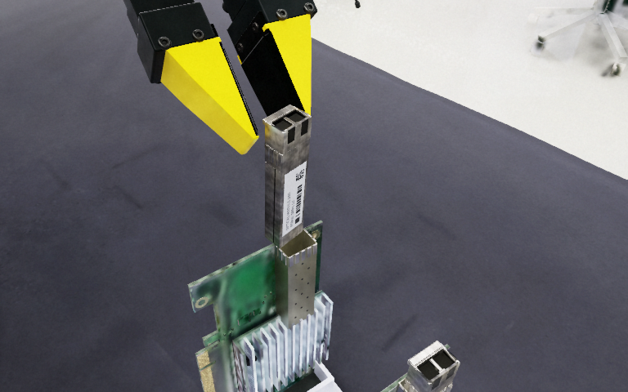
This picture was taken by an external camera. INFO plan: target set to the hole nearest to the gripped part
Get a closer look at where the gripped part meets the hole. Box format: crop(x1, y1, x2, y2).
crop(210, 120, 380, 290)
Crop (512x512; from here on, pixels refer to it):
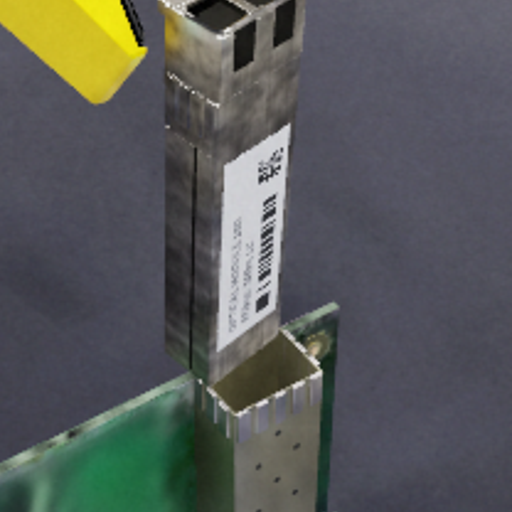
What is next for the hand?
Swing the gripped part's tail end 2° to the left and 3° further from the camera, pivoting on its leading end. Turn it 12° clockwise, as seen from its tail end. Shift the gripped part 4.9 mm to the right and 1.5 mm further from the camera. Then guide it straight in.
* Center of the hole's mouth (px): (257, 370)
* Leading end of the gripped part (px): (221, 346)
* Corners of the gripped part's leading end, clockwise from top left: (162, 356), (234, 303), (279, 336), (207, 391)
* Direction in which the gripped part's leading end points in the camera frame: [-0.07, 0.72, 0.69]
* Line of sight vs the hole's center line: 43°
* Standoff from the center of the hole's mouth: 6.3 mm
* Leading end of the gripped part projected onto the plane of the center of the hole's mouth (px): (221, 378)
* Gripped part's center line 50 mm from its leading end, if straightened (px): (218, 32)
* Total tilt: 3°
